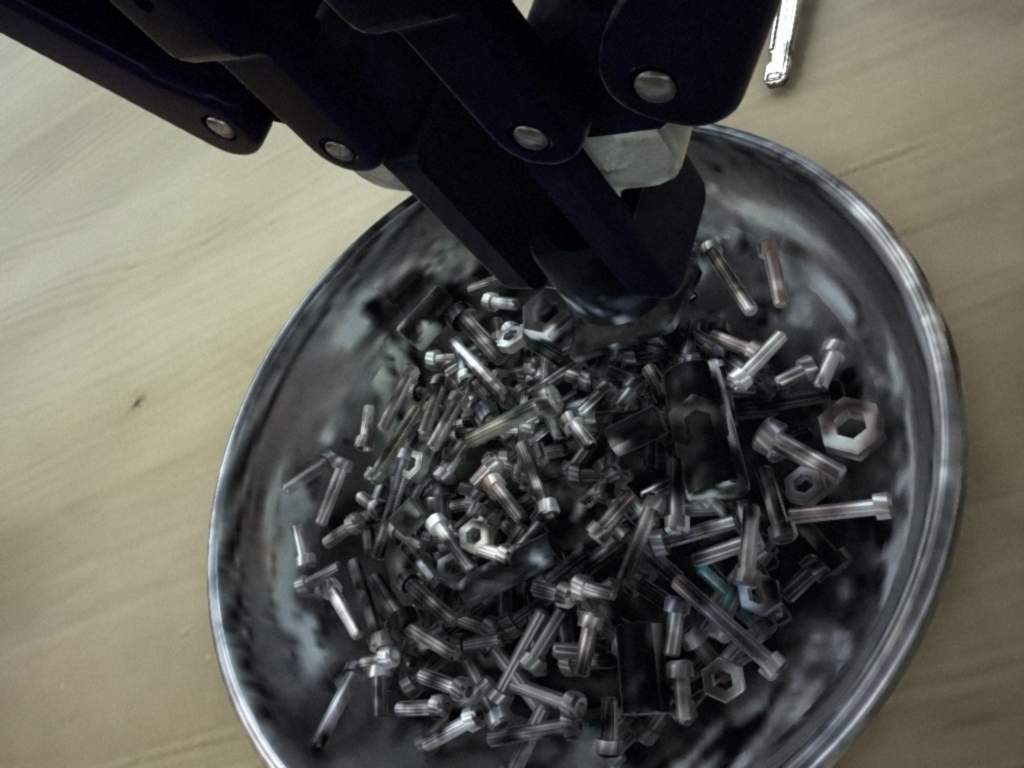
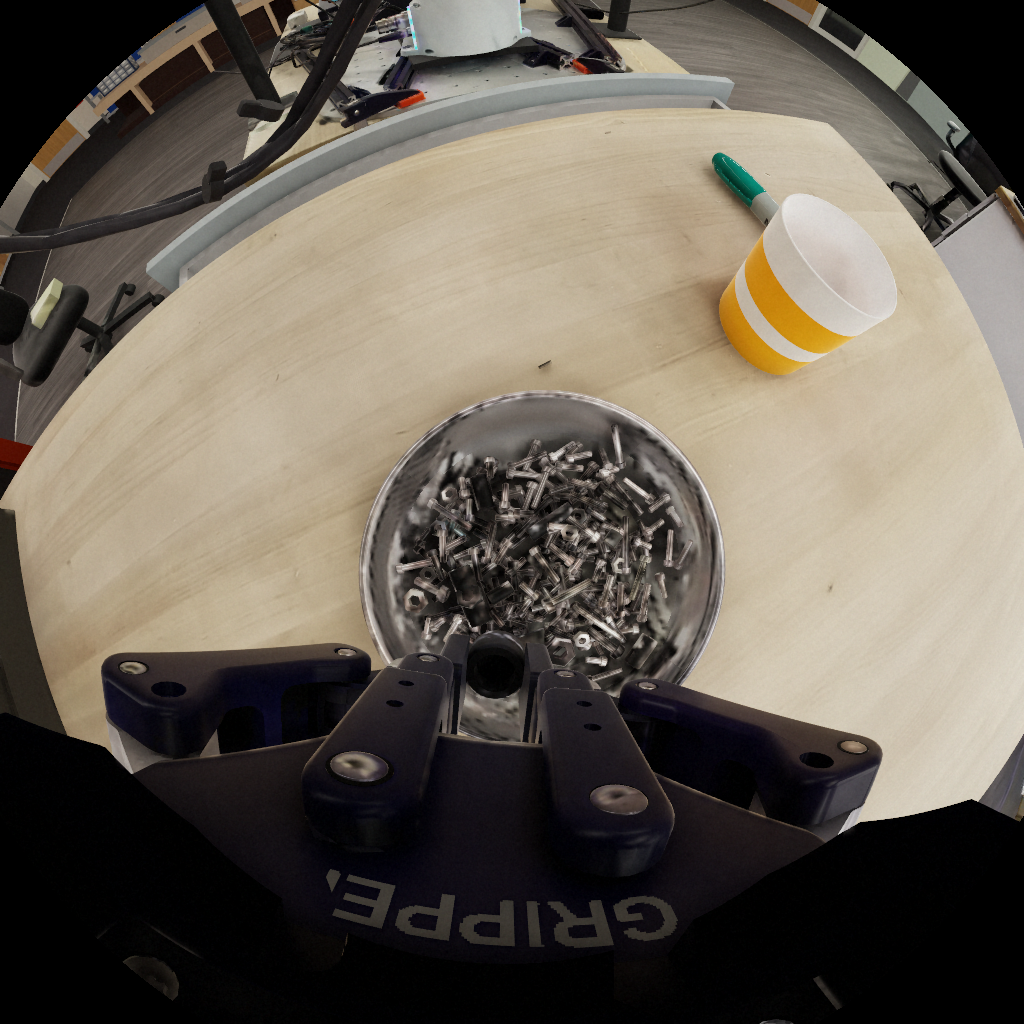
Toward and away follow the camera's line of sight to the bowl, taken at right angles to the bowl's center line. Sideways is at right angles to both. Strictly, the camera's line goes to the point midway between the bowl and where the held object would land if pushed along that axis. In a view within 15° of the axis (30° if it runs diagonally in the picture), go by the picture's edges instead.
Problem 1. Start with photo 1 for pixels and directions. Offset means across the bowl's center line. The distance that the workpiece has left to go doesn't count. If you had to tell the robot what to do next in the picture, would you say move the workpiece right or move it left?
I'd say move it left.
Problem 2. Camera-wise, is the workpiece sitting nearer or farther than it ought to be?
farther
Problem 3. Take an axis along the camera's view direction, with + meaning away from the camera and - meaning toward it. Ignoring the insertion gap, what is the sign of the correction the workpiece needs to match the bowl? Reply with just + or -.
-
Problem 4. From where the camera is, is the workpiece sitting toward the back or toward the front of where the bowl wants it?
back
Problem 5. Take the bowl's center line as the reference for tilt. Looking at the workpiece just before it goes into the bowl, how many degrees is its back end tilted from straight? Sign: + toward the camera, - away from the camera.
-2°
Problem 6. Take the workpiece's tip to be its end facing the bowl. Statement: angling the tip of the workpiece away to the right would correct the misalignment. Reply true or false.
true
